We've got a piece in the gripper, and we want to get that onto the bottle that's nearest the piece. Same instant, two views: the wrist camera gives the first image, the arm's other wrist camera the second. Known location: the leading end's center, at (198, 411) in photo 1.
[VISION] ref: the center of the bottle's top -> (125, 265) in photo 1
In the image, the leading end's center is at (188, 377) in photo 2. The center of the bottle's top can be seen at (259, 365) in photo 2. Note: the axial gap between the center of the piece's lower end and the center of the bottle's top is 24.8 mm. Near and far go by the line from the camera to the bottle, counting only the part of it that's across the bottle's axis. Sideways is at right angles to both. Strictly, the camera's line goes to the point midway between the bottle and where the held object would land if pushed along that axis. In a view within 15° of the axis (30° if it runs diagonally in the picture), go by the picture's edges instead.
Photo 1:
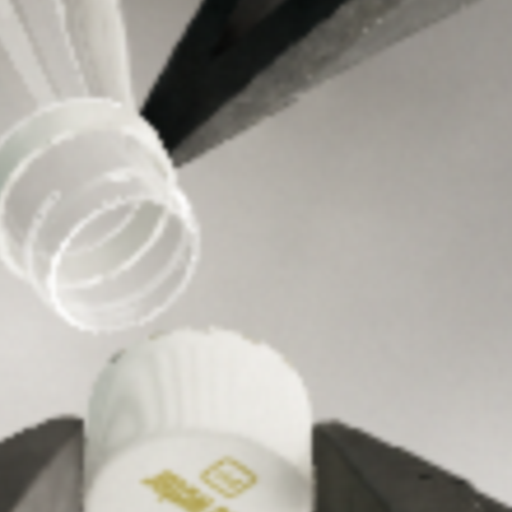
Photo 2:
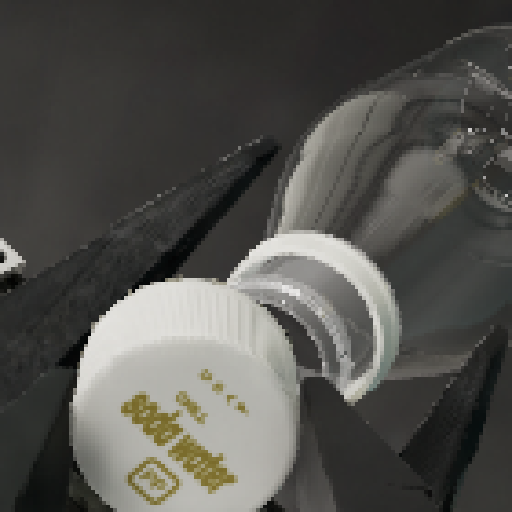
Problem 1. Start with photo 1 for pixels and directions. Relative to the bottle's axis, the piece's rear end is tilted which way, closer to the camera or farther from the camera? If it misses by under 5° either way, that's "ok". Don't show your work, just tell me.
closer
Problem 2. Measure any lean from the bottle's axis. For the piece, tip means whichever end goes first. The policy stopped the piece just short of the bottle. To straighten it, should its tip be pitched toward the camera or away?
Its tip should be pitched toward the camera.
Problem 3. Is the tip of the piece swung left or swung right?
It's swung right.
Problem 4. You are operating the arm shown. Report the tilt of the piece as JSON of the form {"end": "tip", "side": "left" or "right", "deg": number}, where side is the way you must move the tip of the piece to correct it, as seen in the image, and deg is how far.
{"end": "tip", "side": "left", "deg": 23}
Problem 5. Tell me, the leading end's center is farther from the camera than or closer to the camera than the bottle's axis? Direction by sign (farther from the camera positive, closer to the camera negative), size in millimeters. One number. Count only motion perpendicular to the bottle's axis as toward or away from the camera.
+7.1
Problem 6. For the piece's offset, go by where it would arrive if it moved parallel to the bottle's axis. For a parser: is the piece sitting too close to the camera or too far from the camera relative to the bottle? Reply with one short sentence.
It is too far from the camera.
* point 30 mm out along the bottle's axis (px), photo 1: (215, 394)
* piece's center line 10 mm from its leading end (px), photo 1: (198, 464)
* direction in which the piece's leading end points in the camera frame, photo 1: [0.00, -0.68, 0.73]
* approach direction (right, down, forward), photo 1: [-0.43, -0.63, 0.65]
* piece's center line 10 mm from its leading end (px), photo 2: (186, 410)
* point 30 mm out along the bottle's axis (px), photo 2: (170, 441)
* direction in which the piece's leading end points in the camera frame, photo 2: [0.02, -0.33, 0.94]
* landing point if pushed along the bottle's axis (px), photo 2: (261, 320)
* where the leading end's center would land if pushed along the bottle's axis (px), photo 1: (127, 306)
